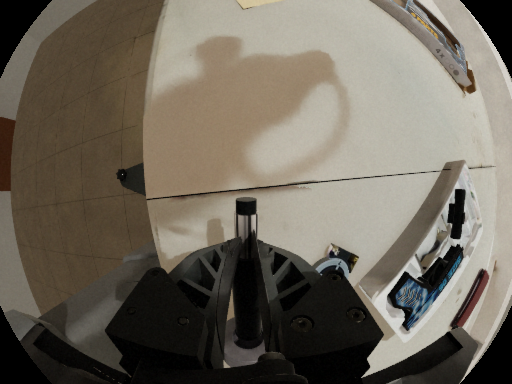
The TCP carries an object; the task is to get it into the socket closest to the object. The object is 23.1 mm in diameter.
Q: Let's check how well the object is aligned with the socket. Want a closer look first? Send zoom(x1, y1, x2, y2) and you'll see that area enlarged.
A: zoom(170, 244, 310, 384)
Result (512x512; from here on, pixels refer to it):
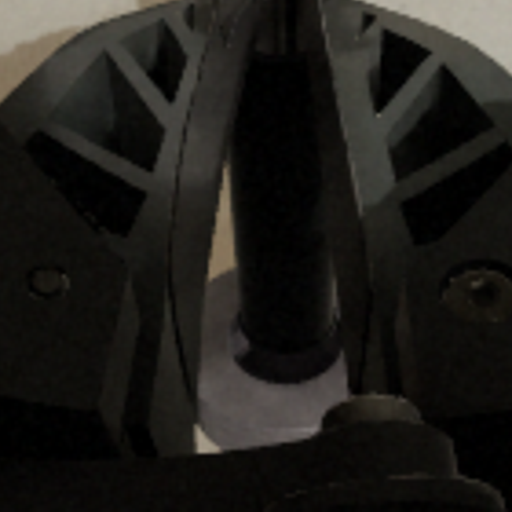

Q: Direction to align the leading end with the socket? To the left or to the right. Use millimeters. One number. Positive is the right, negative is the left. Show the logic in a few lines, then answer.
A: Leading end at [287, 318], socket at [285, 337]
Gap along the axis ≈ 8.0 mm
Pushed straight in, it lands at [288, 334]
Its miss has a component of 3.0 px to the right
Scale that way ≈ 4.14 px/mm
Offset = 3.0 / 4.14 = 0.7 mm
Final answer: -0.7

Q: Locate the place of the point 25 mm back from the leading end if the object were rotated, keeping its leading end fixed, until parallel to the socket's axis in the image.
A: [284, 259]
